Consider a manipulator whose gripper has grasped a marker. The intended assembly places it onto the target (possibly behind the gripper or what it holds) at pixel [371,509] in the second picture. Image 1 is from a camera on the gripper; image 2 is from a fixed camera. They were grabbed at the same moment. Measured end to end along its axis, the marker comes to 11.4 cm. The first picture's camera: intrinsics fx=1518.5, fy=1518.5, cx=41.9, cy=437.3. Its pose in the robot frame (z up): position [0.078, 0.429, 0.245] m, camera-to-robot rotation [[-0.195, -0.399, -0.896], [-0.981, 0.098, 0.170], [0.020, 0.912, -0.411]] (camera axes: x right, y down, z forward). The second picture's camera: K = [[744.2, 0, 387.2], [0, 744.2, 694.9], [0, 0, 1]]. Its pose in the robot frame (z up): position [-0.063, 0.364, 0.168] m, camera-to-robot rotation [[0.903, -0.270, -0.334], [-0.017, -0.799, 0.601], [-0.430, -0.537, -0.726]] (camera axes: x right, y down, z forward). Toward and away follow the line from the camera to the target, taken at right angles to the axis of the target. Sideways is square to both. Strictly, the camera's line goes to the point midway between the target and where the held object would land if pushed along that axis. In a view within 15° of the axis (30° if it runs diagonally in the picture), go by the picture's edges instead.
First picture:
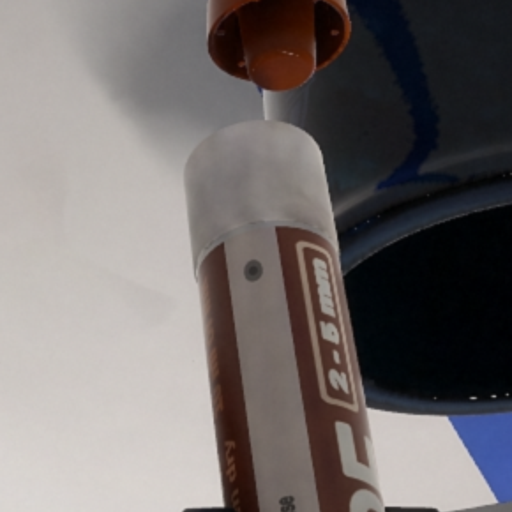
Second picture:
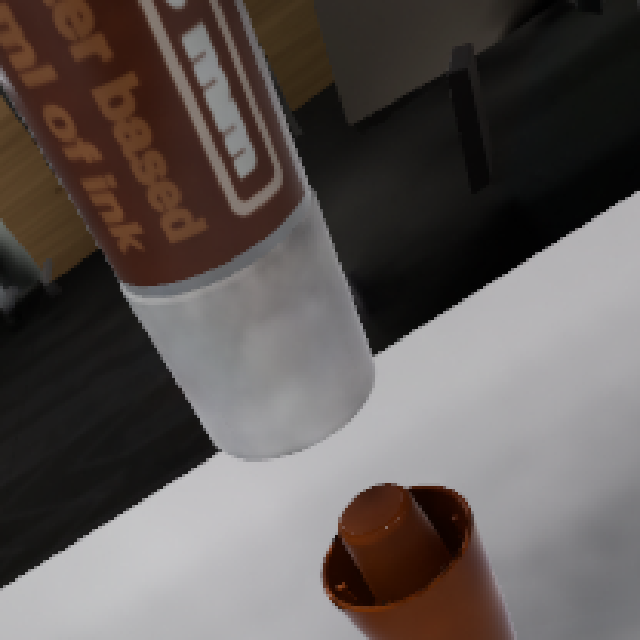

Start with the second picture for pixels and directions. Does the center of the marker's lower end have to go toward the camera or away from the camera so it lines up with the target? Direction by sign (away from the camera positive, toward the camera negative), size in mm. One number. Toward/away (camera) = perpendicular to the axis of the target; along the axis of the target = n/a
-5.6

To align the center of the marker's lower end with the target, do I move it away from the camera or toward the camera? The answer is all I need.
toward

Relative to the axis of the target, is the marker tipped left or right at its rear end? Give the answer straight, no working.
right

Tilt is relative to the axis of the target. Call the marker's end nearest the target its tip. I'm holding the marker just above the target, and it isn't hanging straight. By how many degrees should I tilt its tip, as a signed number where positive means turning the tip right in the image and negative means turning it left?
6°

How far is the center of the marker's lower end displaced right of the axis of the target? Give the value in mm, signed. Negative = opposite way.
-0.9

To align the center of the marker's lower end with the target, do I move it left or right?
right

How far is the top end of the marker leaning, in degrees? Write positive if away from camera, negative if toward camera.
-5°
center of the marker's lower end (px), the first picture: [252, 168]
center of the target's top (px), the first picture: [282, 73]
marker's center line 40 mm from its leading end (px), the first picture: [291, 429]
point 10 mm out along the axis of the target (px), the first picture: [288, 137]
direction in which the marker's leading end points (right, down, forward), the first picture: [-0.04, -0.84, 0.54]
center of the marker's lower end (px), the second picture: [292, 399]
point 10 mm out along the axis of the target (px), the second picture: [325, 434]
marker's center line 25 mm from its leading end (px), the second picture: [155, 111]
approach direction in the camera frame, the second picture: [0.43, 0.54, 0.73]
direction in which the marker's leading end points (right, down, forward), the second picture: [0.30, 0.53, 0.79]
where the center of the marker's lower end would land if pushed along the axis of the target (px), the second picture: [348, 488]
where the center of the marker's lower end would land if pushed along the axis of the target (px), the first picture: [245, 91]
